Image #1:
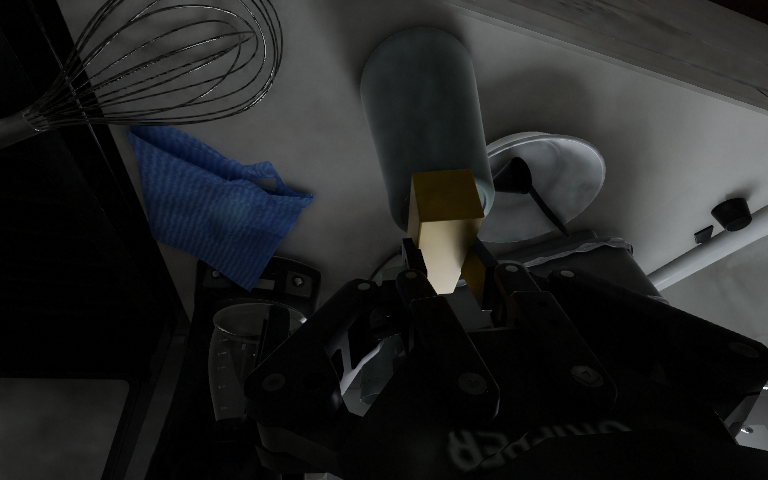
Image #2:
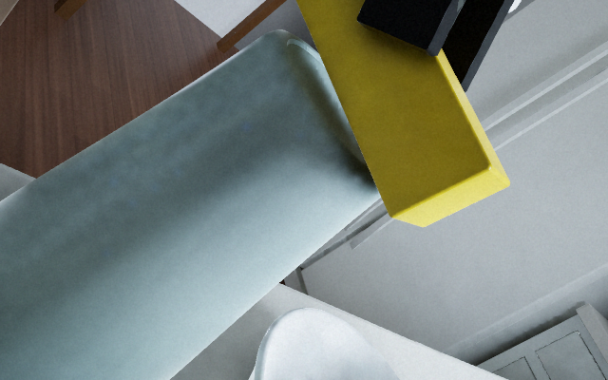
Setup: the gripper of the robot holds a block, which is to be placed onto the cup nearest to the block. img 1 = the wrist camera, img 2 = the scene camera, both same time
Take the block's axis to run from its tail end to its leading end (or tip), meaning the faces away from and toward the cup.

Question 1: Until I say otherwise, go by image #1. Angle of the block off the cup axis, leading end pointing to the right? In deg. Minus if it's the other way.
0

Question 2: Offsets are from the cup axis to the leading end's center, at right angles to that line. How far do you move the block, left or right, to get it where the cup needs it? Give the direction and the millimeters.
7.0 mm right

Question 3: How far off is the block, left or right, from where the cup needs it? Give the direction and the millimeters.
7.0 mm left

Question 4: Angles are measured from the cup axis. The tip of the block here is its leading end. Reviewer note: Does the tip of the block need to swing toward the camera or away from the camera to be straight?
The tip needs to swing 6° away from the camera.

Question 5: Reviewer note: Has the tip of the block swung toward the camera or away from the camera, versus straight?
The tip has swung 6° toward the camera.
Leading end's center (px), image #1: [432, 221]
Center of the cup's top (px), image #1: [442, 209]
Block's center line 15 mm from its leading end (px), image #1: [436, 245]
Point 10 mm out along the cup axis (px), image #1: [445, 222]
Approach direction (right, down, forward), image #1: [-0.05, -0.80, 0.60]
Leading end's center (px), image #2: [349, 93]
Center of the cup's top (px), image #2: [336, 106]
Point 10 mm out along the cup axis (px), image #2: [364, 86]
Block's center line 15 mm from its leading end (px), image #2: [395, 65]
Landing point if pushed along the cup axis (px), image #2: [330, 107]
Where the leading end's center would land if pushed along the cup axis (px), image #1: [430, 212]
